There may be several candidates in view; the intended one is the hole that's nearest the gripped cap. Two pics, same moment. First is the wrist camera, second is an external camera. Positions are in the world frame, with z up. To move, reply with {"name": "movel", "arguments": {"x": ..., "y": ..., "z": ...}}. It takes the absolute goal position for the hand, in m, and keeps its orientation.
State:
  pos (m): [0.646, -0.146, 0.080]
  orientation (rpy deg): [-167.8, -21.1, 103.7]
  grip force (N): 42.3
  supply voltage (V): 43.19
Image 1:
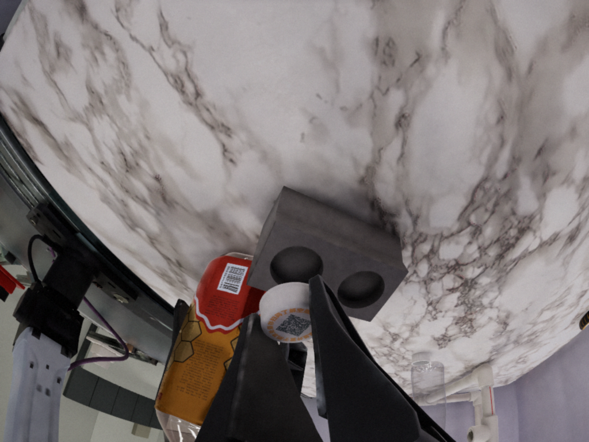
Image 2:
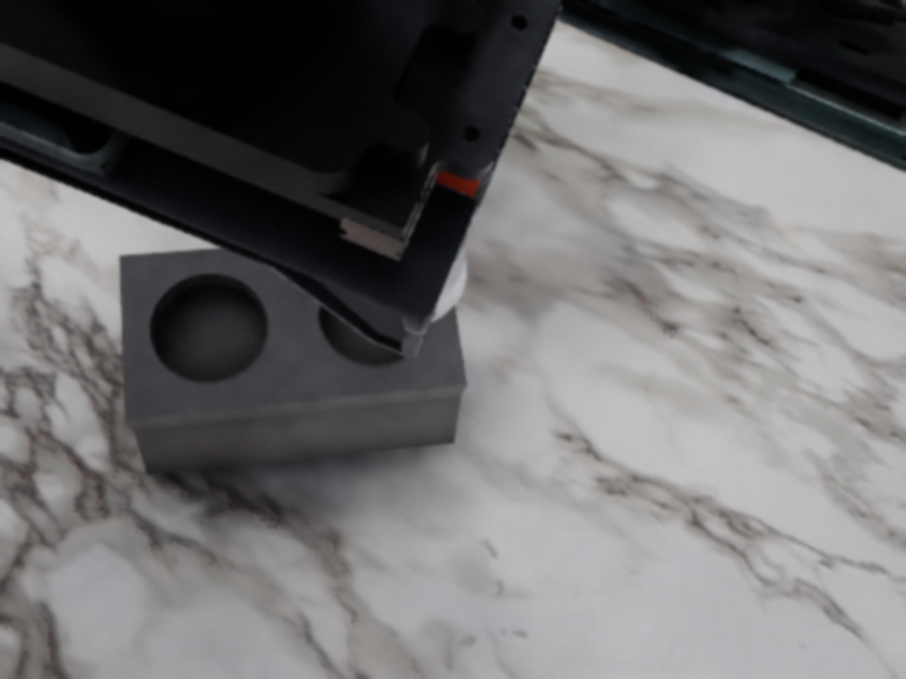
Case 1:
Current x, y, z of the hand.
[0.646, -0.146, 0.080]

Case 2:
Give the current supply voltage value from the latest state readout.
43.19 V

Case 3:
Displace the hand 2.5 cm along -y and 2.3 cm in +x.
{"name": "movel", "arguments": {"x": 0.669, "y": -0.171, "z": 0.080}}
